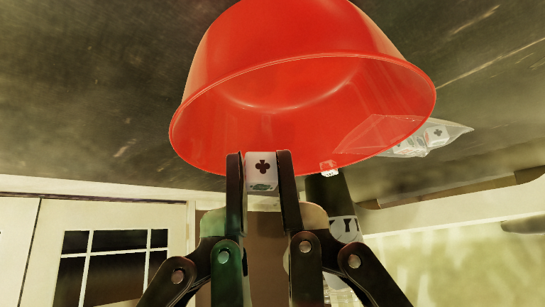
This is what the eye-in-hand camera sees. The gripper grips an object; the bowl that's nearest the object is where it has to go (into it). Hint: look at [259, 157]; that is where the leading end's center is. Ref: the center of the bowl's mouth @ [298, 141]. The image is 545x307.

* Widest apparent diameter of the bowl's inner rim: 263 px
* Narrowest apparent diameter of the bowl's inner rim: 114 px
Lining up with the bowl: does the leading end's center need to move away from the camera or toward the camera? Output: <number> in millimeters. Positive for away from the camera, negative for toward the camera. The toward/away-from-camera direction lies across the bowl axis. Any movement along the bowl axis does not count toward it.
-8.5
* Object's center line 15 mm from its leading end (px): [261, 185]
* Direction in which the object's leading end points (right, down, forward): [-0.08, -0.92, 0.38]
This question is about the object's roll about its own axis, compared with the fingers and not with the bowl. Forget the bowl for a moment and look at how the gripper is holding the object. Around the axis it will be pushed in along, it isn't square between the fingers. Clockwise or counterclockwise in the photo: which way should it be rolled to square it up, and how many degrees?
counterclockwise, 11 degrees
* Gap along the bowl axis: 2.3 mm
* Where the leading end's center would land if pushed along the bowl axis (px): [259, 153]
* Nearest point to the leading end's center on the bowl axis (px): [299, 145]
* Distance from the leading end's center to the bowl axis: 22.3 mm
